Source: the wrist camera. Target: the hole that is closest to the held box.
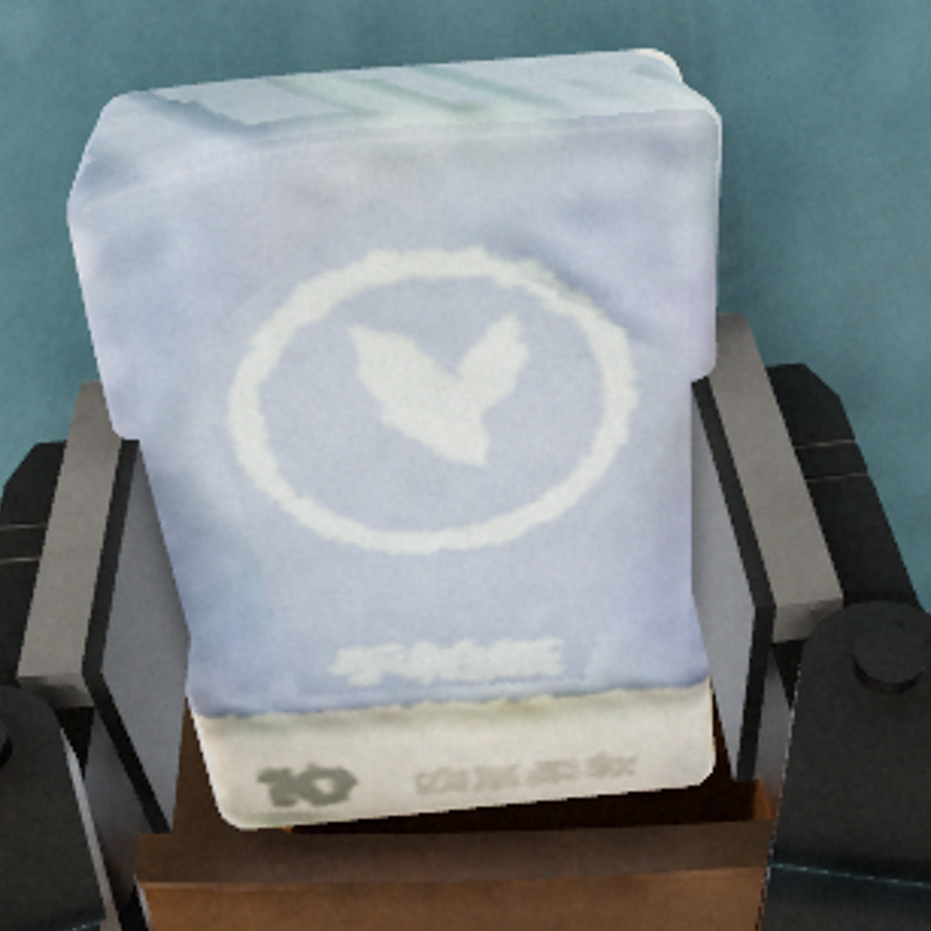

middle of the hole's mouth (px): [525, 759]
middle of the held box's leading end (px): [458, 751]
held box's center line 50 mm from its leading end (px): [411, 358]
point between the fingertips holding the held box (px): [423, 451]
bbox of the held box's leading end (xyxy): [225, 698, 705, 836]
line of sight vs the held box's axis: 45°
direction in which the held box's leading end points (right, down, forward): [0.12, 0.85, 0.51]
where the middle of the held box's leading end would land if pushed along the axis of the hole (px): [459, 779]
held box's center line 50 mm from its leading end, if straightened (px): [437, 323]

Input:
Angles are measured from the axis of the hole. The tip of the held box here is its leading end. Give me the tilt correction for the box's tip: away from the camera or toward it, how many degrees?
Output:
Toward the camera, 9°

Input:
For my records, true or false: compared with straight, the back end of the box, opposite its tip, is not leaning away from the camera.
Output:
True

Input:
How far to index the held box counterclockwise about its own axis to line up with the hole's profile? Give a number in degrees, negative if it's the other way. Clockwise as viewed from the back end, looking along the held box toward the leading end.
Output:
-2

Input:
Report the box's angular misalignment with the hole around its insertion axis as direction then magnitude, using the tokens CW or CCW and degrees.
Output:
CCW 2

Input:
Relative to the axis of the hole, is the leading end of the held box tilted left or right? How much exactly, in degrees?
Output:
right, 3°

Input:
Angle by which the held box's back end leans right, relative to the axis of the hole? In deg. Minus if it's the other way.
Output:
-3

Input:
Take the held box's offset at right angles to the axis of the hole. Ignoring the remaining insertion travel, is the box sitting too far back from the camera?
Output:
No.

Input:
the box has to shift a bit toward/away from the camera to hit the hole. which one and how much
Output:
away, 3.4 mm
